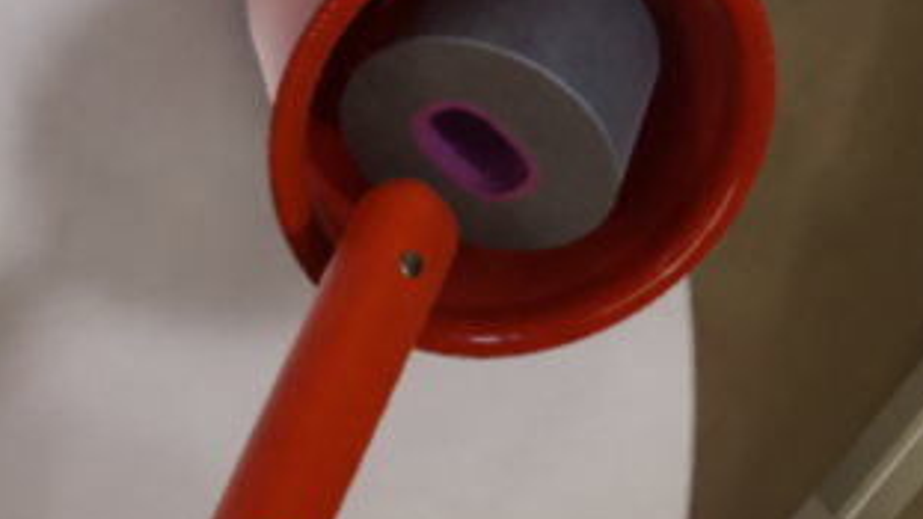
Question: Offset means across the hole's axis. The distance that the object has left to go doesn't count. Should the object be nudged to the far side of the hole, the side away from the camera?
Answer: Yes
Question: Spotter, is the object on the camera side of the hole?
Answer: Yes
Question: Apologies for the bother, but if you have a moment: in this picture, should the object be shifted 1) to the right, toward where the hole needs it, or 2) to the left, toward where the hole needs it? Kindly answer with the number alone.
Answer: 1
